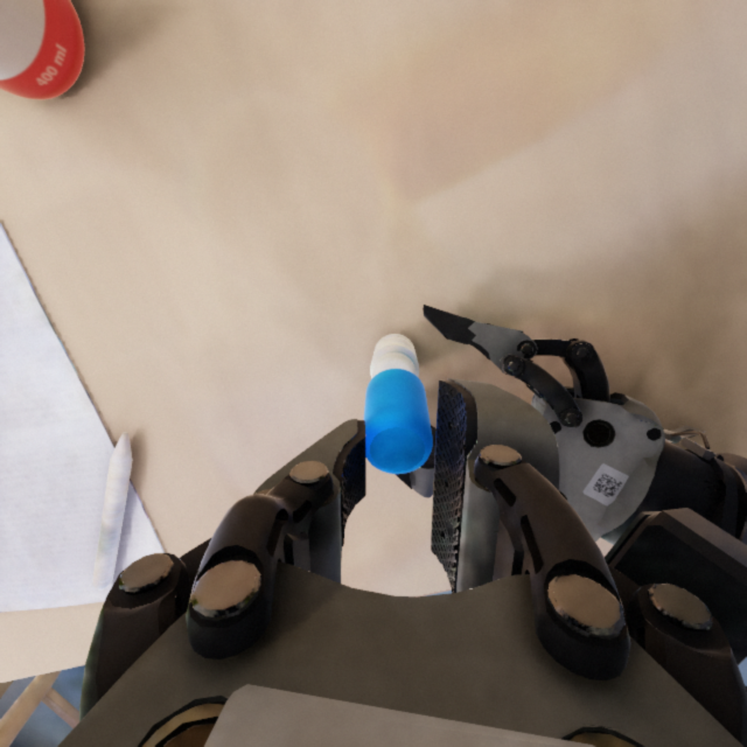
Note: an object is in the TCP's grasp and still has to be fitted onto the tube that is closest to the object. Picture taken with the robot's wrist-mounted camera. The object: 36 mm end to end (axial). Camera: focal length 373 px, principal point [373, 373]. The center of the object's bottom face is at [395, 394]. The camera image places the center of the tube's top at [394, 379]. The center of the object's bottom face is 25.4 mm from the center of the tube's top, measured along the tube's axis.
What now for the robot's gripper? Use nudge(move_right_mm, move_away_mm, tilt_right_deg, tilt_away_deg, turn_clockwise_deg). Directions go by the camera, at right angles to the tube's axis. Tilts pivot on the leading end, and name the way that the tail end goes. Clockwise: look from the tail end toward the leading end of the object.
nudge(-0.3, 0.6, -1, -12, 0)

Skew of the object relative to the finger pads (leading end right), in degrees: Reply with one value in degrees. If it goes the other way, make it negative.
-1.4
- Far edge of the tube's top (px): [394, 401]
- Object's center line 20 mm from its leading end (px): [396, 422]
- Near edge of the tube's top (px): [394, 357]
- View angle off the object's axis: 30.5°
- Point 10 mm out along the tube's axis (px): [394, 385]
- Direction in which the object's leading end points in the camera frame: [0.04, -0.46, 0.89]
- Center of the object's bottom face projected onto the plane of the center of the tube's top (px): [395, 378]
